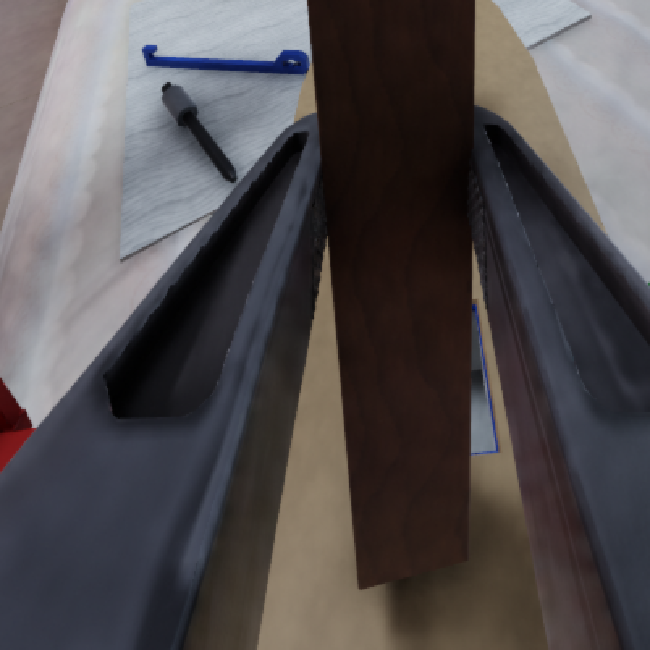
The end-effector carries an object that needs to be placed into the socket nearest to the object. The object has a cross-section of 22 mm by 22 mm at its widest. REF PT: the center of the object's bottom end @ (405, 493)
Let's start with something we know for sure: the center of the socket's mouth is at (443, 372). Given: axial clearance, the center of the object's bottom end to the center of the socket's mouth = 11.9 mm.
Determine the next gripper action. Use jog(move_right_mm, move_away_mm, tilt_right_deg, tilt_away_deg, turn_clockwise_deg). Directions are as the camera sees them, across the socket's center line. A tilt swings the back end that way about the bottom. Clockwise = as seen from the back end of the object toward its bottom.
jog(13.7, 24.0, -5, 2, 7)

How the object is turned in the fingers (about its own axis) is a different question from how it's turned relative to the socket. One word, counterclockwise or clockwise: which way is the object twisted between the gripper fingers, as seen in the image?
counterclockwise

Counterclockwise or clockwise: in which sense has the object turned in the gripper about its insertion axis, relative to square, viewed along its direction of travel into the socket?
Counterclockwise

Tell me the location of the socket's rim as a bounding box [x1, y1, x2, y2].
[397, 300, 500, 463]

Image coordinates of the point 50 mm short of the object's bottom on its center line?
(398, 330)

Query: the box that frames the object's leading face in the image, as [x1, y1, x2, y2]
[352, 413, 467, 593]

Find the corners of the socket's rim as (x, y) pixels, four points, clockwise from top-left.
(397, 309), (476, 300), (500, 451), (400, 463)

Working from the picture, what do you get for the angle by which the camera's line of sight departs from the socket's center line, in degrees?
29°

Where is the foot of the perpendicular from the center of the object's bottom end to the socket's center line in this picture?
(438, 340)

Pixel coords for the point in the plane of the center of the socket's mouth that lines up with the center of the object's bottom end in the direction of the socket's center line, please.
(412, 528)

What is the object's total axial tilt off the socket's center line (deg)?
6°
